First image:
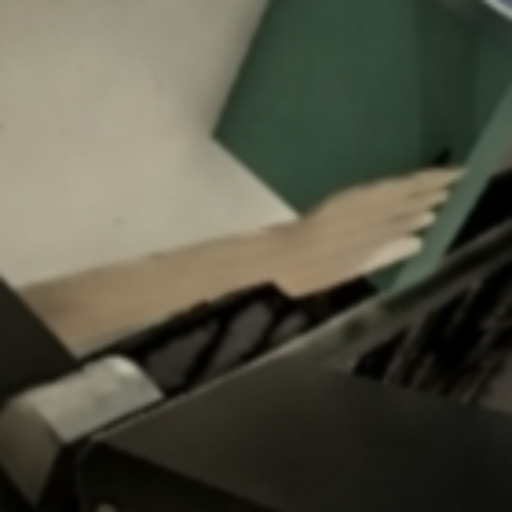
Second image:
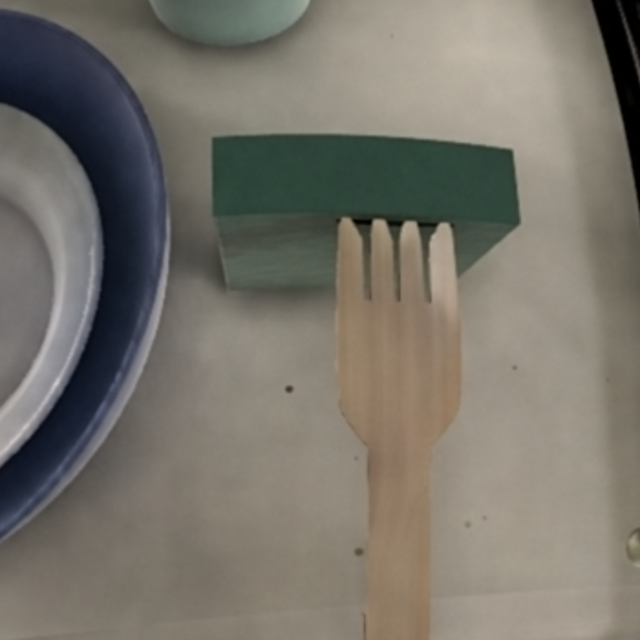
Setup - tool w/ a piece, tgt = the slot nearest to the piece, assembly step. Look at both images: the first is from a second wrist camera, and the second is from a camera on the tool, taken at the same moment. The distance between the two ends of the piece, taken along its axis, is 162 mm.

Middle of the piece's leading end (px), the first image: (439, 207)
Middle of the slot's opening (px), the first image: (420, 193)
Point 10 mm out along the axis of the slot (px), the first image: (397, 201)
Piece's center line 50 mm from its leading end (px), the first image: (297, 247)
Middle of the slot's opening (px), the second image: (395, 223)
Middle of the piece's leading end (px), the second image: (395, 220)
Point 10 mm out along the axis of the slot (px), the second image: (397, 261)
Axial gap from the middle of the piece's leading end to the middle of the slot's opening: 1.8 mm
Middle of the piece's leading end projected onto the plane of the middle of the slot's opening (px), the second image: (394, 213)
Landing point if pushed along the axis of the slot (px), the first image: (443, 205)

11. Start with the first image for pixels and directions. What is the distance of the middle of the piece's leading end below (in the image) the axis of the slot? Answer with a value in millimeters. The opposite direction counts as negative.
+4.7

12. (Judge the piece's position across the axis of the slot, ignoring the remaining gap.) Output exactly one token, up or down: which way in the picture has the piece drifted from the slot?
down

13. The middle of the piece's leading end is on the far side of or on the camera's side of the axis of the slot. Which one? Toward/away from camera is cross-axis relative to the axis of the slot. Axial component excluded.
Camera's side

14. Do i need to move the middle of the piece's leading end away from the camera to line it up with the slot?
Yes

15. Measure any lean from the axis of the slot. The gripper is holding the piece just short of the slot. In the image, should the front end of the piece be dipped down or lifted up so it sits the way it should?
up

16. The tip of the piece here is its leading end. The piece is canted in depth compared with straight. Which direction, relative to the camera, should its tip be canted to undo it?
Away from the camera

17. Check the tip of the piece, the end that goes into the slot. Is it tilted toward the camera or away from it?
Toward the camera
